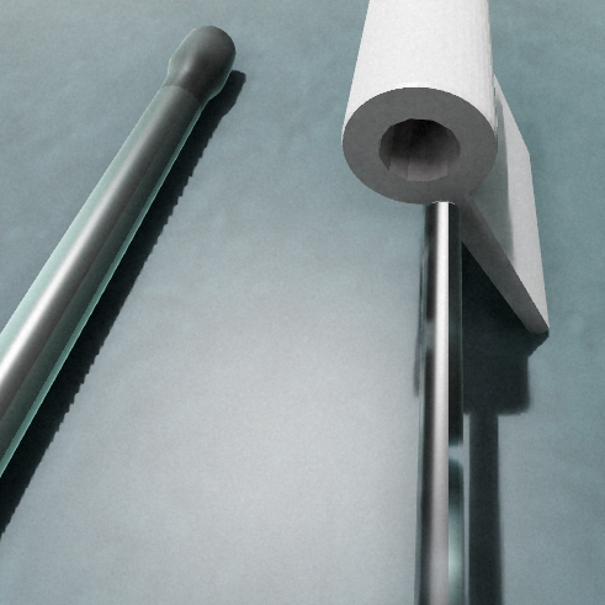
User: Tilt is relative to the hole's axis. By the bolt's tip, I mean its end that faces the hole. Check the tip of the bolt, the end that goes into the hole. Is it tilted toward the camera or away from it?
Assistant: Toward the camera

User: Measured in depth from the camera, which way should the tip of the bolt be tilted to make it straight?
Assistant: Away from the camera

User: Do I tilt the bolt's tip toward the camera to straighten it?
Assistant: No.

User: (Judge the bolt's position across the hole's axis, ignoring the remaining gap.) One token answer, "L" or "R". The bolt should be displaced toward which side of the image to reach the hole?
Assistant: L

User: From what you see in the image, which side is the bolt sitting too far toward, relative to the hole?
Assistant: The right

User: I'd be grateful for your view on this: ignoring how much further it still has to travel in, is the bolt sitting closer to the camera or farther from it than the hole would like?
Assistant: farther

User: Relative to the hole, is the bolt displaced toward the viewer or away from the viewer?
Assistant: Away from the viewer
